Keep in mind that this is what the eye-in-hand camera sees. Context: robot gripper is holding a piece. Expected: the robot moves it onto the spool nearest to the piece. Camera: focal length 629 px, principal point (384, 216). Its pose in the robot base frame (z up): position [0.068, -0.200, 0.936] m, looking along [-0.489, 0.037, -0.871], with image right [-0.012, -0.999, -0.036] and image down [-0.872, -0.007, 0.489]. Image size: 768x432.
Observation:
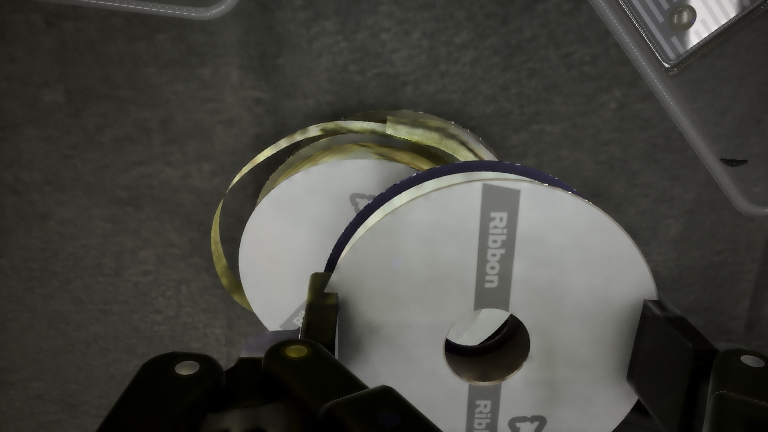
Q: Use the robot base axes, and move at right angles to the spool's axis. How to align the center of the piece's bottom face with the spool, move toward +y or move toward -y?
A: +y

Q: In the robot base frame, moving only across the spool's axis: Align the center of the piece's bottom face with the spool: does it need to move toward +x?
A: No

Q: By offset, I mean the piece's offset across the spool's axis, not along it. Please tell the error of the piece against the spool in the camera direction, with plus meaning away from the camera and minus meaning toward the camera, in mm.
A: -11.7 mm

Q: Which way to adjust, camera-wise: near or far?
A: Far.

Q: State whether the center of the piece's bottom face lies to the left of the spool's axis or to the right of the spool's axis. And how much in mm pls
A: Right, 31.6 mm

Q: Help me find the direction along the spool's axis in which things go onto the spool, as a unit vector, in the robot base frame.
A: [0.00, 0.00, -1.00]

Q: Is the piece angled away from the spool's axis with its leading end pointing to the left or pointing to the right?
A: Left

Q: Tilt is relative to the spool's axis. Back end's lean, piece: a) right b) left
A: a

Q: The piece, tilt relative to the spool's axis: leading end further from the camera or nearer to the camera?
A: Further

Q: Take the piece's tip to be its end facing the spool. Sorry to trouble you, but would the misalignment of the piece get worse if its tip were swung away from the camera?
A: Yes

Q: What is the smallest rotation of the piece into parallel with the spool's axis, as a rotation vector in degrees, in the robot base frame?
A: [-4, -11, 0]

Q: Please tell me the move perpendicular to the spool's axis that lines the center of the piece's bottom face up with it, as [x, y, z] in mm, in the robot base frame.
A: [-12.3, 31.4, 0.0]

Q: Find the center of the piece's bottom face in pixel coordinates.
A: (472, 310)

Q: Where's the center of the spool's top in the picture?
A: (365, 275)

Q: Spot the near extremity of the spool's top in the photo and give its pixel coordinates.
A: (358, 158)

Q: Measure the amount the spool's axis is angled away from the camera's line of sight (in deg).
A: 34.9 deg

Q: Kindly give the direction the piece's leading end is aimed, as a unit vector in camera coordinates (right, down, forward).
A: [-0.04, -0.32, 0.95]

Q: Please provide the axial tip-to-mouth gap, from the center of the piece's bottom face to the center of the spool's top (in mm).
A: 33.7 mm

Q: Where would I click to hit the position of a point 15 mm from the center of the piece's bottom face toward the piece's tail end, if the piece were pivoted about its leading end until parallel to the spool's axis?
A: (478, 348)

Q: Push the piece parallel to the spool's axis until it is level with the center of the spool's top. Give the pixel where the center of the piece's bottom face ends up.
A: (463, 244)

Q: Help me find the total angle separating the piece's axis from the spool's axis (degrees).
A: 11.5 deg
